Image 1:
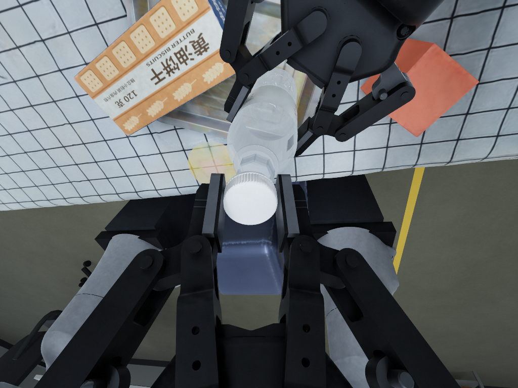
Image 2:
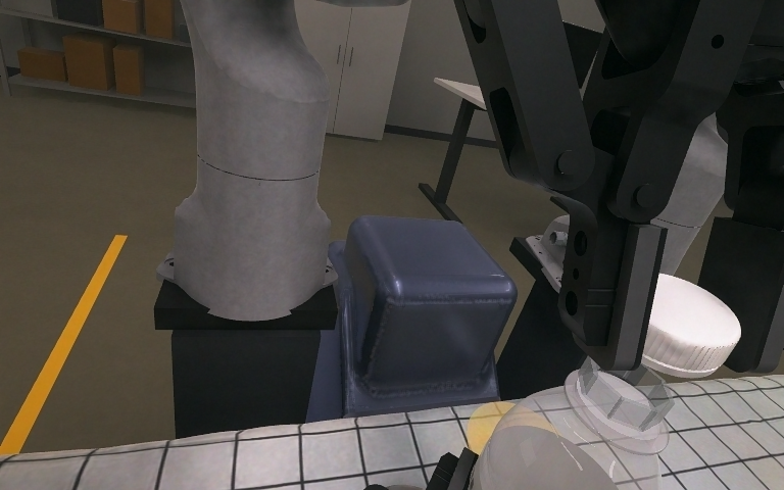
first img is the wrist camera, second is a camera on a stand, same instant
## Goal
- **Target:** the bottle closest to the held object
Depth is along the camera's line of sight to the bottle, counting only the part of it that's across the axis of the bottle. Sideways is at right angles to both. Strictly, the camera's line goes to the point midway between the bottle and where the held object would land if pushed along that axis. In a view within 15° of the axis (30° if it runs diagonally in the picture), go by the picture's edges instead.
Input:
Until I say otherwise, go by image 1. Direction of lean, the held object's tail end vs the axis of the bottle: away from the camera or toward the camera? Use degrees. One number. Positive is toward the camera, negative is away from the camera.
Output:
6
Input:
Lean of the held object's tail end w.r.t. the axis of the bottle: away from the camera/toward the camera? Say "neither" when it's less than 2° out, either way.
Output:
toward
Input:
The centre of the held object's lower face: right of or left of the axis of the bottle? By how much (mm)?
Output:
0 mm
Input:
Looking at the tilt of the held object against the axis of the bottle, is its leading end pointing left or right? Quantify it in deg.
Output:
left, 8°
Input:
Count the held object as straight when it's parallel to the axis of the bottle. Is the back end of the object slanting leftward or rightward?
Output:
It slants rightward.
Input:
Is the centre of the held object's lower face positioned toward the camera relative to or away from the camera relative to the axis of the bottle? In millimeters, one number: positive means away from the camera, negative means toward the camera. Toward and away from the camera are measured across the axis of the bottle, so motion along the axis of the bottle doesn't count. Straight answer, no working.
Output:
1
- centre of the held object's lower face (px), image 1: (250, 192)
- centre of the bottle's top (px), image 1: (254, 176)
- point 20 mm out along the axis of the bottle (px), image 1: (249, 196)
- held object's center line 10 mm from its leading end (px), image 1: (250, 203)
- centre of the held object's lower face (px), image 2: (657, 336)
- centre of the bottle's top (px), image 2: (630, 377)
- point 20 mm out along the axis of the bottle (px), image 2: (666, 326)
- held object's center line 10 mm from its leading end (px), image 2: (673, 309)
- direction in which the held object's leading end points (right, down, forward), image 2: [-0.07, 0.83, 0.55]
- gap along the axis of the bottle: 16 mm
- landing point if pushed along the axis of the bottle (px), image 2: (629, 376)
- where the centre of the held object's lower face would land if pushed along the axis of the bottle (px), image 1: (254, 177)
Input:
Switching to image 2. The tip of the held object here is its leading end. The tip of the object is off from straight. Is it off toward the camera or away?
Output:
away
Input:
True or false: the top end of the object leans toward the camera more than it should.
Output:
True
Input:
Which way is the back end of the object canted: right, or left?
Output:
It's canted left.
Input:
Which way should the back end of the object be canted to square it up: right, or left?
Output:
It should be canted right.
